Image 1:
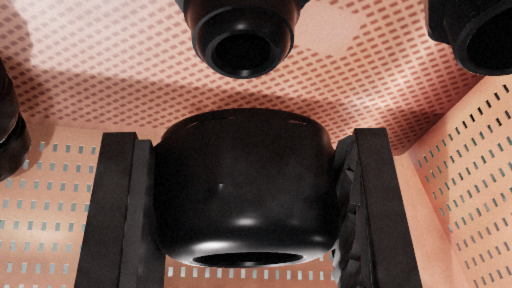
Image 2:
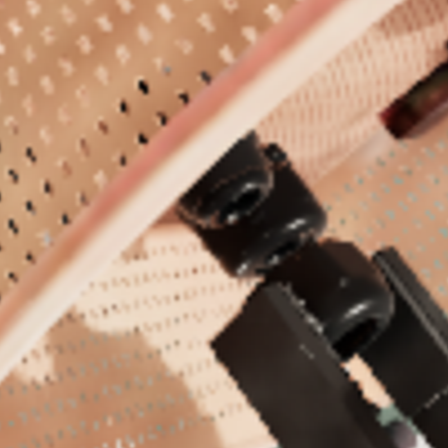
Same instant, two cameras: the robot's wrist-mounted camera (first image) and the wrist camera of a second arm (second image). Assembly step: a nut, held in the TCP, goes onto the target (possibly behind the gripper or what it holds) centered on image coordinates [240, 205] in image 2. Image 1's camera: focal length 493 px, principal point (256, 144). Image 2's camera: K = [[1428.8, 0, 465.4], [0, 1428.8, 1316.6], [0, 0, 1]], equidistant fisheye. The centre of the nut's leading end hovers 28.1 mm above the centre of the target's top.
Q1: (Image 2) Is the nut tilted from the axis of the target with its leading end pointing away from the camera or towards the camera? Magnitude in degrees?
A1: 5° away
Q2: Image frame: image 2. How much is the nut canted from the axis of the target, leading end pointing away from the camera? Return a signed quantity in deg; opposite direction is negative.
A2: 5
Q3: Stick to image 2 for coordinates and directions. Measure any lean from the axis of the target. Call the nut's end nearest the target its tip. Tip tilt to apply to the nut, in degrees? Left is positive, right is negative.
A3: -7°
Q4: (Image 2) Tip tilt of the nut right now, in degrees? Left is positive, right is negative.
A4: +7°
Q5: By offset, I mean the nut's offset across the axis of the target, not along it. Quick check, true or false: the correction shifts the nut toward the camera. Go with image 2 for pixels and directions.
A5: True
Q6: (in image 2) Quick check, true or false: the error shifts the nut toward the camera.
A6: False
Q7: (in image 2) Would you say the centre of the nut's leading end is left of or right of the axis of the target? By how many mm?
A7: 2.5 mm left
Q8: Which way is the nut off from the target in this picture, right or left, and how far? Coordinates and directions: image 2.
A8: Left, 2.5 mm
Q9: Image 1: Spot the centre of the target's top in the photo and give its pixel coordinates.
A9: (243, 56)
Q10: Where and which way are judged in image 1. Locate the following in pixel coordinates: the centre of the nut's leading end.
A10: (245, 142)
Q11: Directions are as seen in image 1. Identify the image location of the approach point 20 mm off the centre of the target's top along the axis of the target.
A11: (245, 120)
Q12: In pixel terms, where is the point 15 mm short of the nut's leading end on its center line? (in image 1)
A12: (247, 206)
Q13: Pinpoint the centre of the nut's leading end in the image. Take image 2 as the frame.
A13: (289, 283)
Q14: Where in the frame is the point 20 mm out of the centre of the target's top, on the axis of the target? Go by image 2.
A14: (279, 255)
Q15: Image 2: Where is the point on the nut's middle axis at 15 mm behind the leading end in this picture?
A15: (323, 317)
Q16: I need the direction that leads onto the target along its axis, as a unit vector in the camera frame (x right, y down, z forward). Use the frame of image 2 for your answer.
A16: [-0.55, -0.74, -0.40]
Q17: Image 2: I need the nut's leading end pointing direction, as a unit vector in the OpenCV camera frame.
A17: [-0.64, -0.72, -0.27]
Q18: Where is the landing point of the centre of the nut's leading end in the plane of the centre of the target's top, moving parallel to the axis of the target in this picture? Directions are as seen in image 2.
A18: (234, 212)
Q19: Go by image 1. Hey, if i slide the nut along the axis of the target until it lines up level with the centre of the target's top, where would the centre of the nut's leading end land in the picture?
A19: (242, 47)
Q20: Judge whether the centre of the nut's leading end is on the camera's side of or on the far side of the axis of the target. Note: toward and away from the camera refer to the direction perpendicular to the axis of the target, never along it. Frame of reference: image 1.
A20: Camera's side
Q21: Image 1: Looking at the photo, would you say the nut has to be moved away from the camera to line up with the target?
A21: Yes
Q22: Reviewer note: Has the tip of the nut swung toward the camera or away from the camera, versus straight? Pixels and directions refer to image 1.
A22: The tip has swung 9° toward the camera.
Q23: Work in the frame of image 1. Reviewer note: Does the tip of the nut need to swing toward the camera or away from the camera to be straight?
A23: The tip needs to swing 9° away from the camera.
